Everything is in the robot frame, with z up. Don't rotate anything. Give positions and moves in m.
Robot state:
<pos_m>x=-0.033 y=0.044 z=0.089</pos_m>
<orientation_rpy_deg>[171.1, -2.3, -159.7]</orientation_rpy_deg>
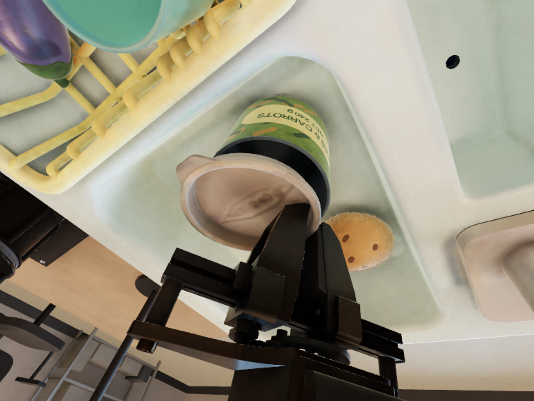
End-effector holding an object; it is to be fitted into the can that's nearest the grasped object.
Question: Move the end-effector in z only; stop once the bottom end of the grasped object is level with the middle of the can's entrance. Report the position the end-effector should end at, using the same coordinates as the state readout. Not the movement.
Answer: x=-0.033 y=0.044 z=0.082

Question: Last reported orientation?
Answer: [171.1, -2.3, -159.7]
